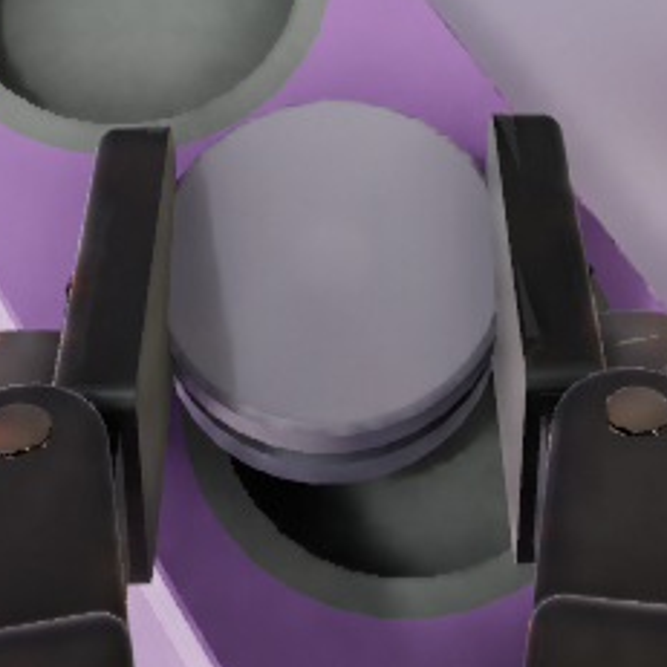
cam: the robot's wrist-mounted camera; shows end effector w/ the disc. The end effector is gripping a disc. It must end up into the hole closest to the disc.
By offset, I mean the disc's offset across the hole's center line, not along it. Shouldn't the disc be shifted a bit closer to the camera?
Yes

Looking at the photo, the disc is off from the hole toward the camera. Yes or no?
No

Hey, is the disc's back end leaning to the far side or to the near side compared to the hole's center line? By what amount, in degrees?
far side, 0.2°

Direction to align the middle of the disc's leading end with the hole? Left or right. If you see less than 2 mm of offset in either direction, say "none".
right
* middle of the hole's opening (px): (408, 385)
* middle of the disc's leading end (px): (333, 321)
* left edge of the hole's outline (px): (219, 378)
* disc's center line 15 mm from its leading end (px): (332, 258)
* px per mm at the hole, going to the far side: 9.7
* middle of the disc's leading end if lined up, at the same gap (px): (409, 378)
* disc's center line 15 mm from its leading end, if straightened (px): (334, 259)
